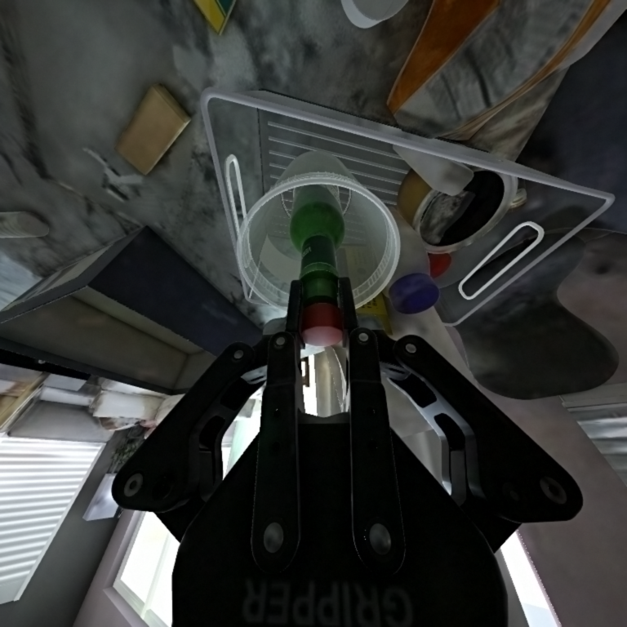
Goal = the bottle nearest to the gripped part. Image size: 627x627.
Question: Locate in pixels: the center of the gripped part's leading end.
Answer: (321, 315)
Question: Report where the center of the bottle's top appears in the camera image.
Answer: (320, 307)
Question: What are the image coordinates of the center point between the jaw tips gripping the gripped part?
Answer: (320, 288)
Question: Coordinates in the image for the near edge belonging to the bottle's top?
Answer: (319, 295)
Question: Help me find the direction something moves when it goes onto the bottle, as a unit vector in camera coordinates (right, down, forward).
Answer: [0.00, -0.78, 0.62]
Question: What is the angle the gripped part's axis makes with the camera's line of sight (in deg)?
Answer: 54°
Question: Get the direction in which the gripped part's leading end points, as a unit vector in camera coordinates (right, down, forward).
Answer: [0.00, -0.80, 0.60]
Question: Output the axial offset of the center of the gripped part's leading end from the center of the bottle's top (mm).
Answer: 2.8 mm
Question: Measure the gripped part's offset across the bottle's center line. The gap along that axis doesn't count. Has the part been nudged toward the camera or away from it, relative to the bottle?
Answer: Away from it
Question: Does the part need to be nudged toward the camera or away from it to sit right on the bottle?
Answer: Toward it
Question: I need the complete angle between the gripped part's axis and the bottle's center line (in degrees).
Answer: 2°
